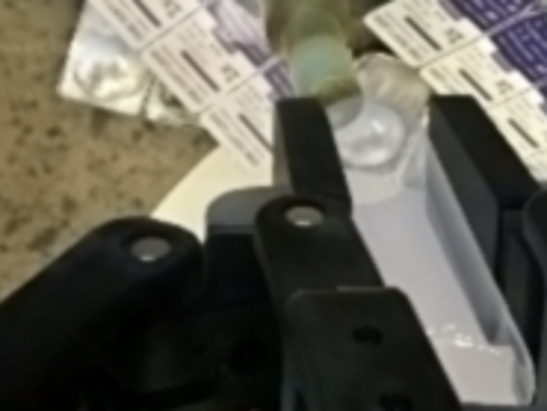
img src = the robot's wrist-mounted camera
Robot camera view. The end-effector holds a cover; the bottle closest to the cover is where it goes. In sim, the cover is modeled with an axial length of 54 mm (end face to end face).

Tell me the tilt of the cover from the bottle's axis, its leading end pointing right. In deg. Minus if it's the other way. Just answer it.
-2
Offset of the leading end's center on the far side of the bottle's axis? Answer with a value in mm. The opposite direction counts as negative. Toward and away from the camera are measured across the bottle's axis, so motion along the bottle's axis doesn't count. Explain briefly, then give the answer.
Leading end at (363, 150), bottle at (332, 106)
Gap along the axis ≈ 17.4 mm
Pushed straight on, it lands at (346, 93)
Its miss has a component of 9.2 px toward the camera
Scale that way ≈ 4.57 px/mm
Offset = 9.2 / 4.57 = 2.0 mm
Answer: -2.0
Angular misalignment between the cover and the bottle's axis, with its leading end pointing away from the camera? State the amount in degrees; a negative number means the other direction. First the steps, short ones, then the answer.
Leading end at (363, 150)
30 mm back along its center line: (405, 264)
If it were straight, that would be at (403, 279)
The difference has a component of 13.4 px toward the camera
At about 5.42 px/mm, that's 13.4 / 5.42 = 2.5 mm
Its back end leans asin(2.5 / 30) = 5° that way, so its leading end points away from the camera
Answer: +5
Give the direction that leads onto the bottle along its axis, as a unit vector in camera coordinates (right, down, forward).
[-0.04, -0.43, 0.90]
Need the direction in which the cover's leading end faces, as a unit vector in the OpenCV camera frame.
[-0.04, -0.35, 0.94]
